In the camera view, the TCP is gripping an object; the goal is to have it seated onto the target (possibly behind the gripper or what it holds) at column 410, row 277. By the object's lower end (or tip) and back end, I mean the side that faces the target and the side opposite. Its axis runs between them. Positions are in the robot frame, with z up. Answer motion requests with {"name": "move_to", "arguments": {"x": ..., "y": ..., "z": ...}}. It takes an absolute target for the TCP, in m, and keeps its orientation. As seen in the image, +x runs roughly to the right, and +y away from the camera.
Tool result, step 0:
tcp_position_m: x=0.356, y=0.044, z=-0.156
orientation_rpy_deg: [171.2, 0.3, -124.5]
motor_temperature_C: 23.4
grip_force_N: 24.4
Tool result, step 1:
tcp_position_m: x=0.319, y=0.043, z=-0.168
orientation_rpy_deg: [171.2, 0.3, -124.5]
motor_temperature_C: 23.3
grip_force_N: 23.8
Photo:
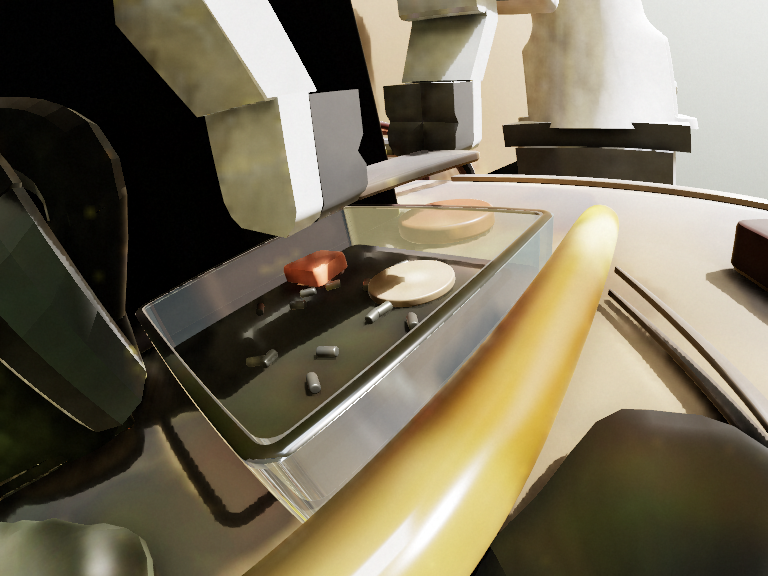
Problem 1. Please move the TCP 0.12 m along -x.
{"name": "move_to", "arguments": {"x": 0.199, "y": 0.043, "z": -0.168}}
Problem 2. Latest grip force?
23.8 N
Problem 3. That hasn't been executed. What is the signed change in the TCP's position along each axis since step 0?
x=-0.037, y=-0.001, z=-0.012
